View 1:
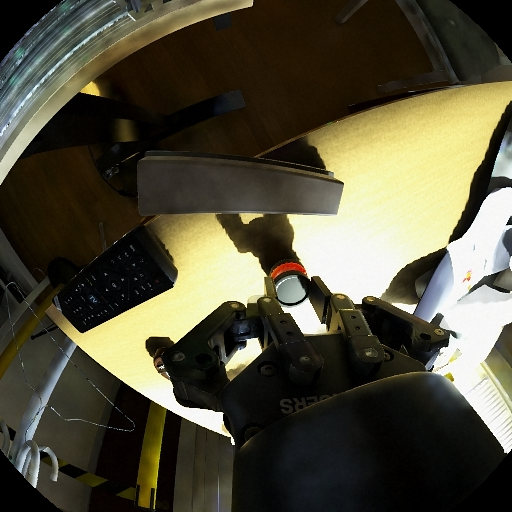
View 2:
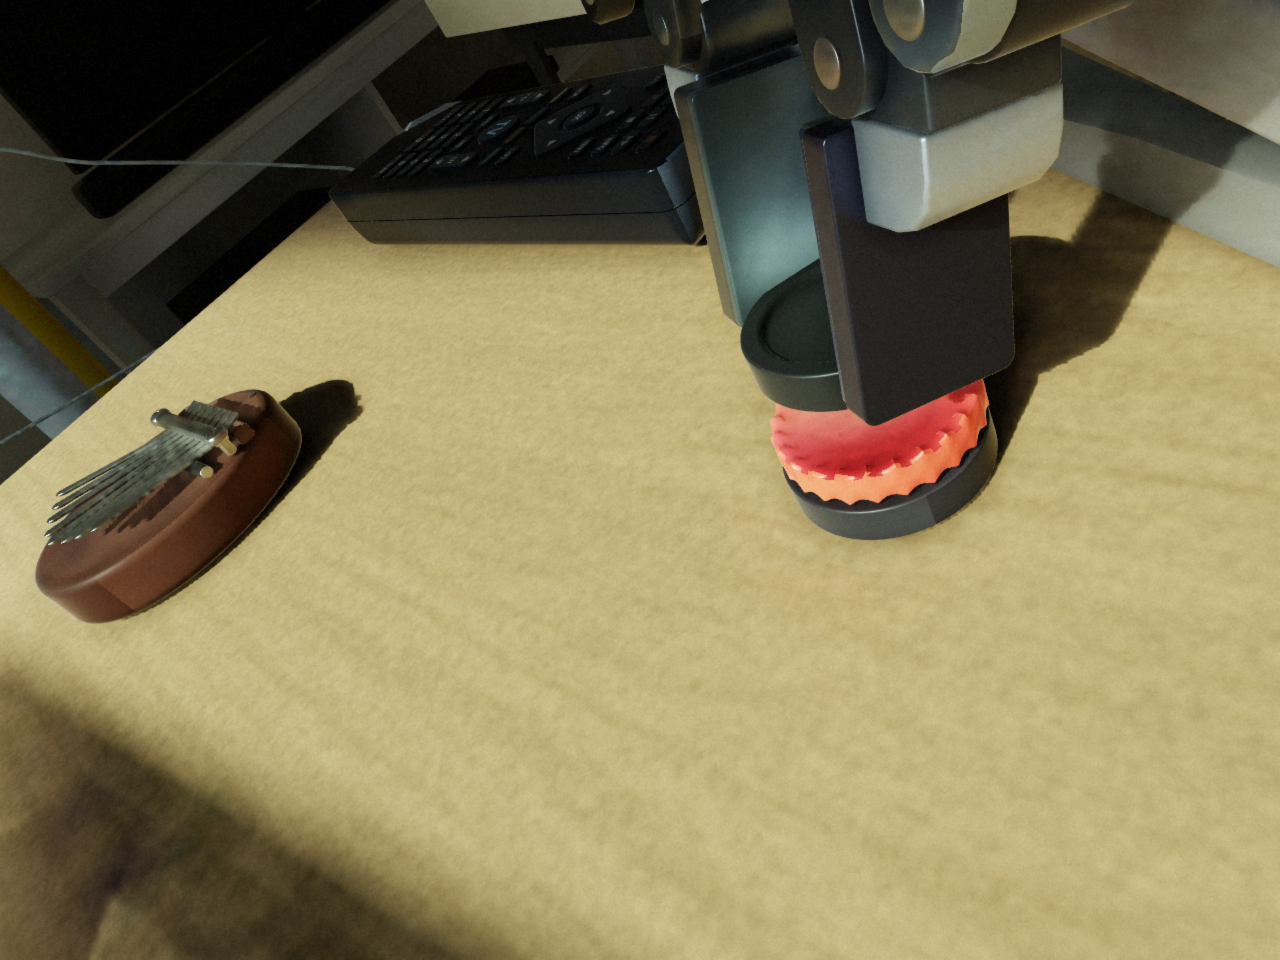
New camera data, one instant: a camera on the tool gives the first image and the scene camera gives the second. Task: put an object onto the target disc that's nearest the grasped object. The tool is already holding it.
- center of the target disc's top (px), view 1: [289, 282]
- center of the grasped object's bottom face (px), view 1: [290, 287]
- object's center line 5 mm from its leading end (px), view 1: [292, 291]
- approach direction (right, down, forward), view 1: [-0.06, -0.48, 0.88]
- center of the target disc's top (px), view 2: [869, 397]
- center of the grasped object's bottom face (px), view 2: [859, 339]
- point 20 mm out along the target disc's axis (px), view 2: [827, 291]
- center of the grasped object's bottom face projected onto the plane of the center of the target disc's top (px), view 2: [877, 386]
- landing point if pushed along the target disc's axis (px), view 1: [288, 280]

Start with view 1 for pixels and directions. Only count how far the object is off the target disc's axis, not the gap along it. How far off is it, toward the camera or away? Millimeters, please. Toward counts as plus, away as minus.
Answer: +2.4 mm

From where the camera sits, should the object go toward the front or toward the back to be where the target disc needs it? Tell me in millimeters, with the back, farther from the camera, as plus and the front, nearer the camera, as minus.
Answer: +2.4 mm

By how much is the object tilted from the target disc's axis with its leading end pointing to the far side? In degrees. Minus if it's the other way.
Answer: 2

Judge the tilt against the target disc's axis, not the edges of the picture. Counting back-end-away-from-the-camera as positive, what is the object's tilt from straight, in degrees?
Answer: -2 degrees

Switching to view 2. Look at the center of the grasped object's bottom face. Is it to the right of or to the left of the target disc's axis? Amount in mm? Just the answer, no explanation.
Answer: 1.7 mm right

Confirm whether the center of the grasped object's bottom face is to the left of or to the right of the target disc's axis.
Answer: right
